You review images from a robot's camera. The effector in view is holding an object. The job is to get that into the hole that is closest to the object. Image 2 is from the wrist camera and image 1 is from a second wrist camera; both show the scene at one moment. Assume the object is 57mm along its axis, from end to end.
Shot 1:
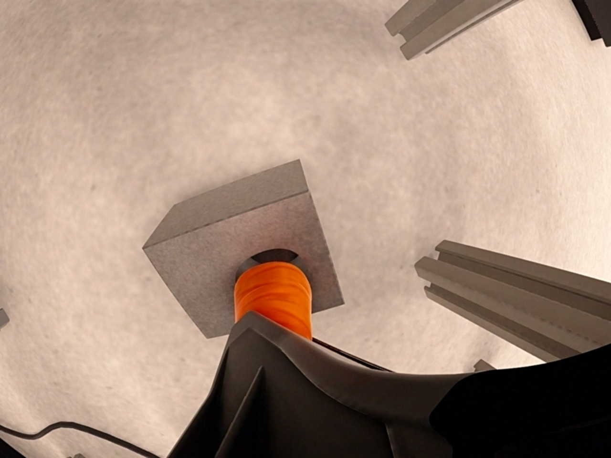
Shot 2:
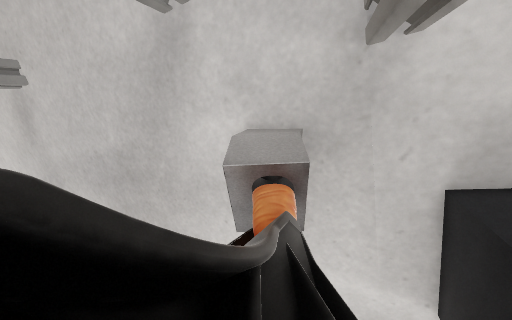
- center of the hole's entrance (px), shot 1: (272, 280)
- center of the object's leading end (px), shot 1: (272, 289)
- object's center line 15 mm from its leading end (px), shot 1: (272, 316)
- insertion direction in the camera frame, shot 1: [-0.09, -0.47, 0.88]
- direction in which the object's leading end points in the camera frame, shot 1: [-0.07, -0.50, 0.86]
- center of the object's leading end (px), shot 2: (272, 197)
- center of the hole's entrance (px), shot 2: (272, 192)
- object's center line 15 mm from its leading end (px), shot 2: (274, 214)
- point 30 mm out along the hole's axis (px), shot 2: (273, 225)
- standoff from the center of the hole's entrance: 6 mm
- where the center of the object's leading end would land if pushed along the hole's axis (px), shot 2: (272, 192)
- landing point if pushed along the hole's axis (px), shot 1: (272, 281)
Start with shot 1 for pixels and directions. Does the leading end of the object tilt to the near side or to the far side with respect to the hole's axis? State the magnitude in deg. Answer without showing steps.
near side, 2°
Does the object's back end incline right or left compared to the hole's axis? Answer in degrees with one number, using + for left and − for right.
1
